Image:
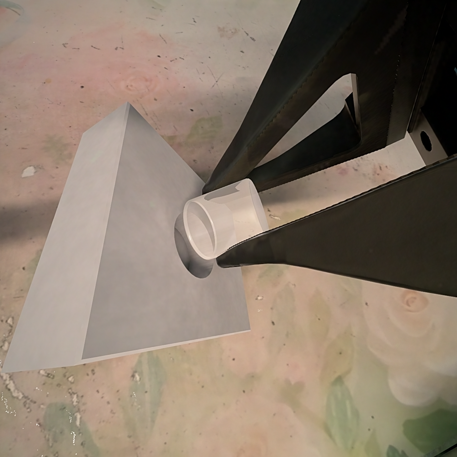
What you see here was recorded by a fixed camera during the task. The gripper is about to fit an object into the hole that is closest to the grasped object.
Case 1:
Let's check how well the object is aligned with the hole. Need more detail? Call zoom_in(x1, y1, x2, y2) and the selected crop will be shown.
zoom_in(130, 180, 280, 330)
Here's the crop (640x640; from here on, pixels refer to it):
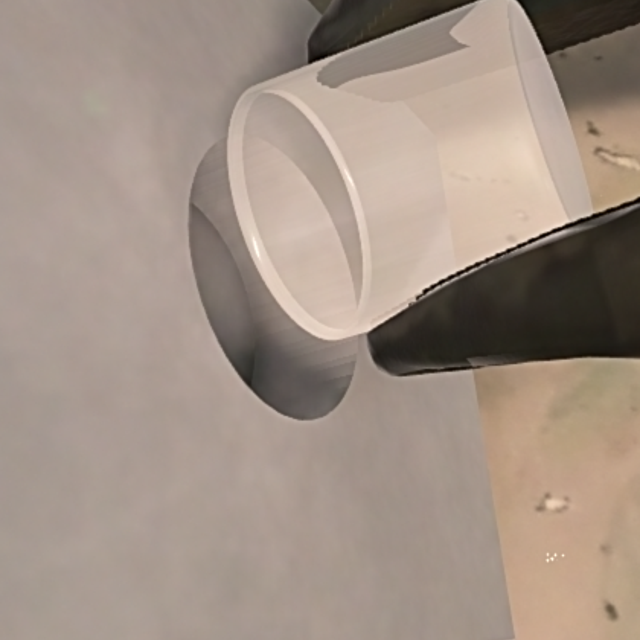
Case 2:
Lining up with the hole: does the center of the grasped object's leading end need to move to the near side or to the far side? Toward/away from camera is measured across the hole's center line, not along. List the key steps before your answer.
Leading end at [304, 210], hole at [285, 272]
Gap along the axis ≈ 3.7 mm
Pushed straight in, it lands at [272, 222]
Its miss has a component of 4.5 px to the far side
Scale that way ≈ 5.12 px/mm
Offset = 4.5 / 5.12 = 0.9 mm
Answer: near side
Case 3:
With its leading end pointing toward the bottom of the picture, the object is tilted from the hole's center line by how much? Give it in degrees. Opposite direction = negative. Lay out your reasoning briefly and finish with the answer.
Leading end at [304, 210]
20 mm back along its center line: [498, 147]
If it were straight, that would be at [495, 143]
The difference has a component of 4.3 px toward the bottom of the picture
At about 11.23 px/mm, that's 4.3 / 11.23 = 0.4 mm
Its back end leans asin(0.4 / 20) = 1° that way, so its leading end points toward the top of the picture
Answer: -1
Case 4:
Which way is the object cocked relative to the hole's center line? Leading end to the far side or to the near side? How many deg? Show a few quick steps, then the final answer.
Leading end at [304, 210]
20 mm back along its center line: [498, 147]
If it were straight, that would be at [495, 143]
The difference has a component of 1.5 px to the far side
At about 2.56 px/mm, that's 1.5 / 2.56 = 0.6 mm
Its back end leans asin(0.6 / 20) = 2° that way, so its leading end points to the near side
Answer: near side, 2°
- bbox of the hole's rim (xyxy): [188, 134, 358, 419]
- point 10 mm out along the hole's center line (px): [374, 243]
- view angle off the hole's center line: 60°
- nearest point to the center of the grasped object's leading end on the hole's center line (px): [317, 262]
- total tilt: 2°
